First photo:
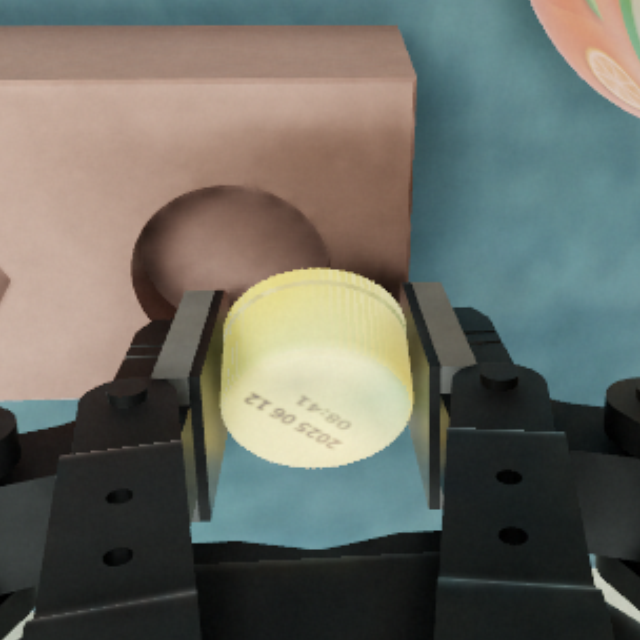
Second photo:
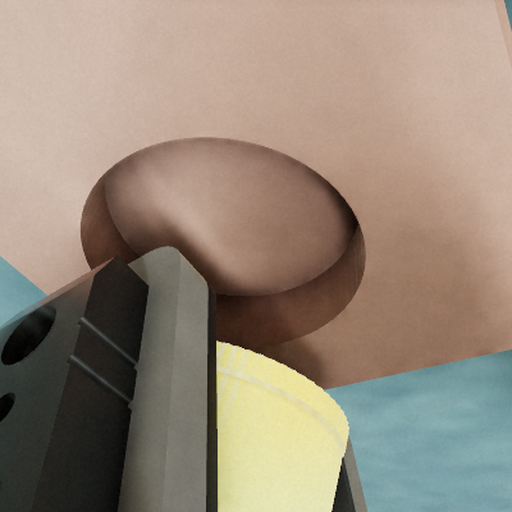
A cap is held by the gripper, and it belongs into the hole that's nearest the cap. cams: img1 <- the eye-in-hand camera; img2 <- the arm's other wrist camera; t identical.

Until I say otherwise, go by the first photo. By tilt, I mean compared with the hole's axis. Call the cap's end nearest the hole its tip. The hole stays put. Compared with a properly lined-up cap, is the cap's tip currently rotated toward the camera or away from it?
The tip is rotated 13° toward the camera.

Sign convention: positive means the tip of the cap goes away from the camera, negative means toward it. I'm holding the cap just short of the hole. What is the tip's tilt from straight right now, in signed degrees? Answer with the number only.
-13

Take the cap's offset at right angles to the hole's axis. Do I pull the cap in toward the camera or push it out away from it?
Pull it in toward the camera, 5.0 mm.

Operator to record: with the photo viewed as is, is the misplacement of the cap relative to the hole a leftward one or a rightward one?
Rightward

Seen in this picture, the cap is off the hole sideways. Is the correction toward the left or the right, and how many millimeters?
Toward the left, 14.8 mm
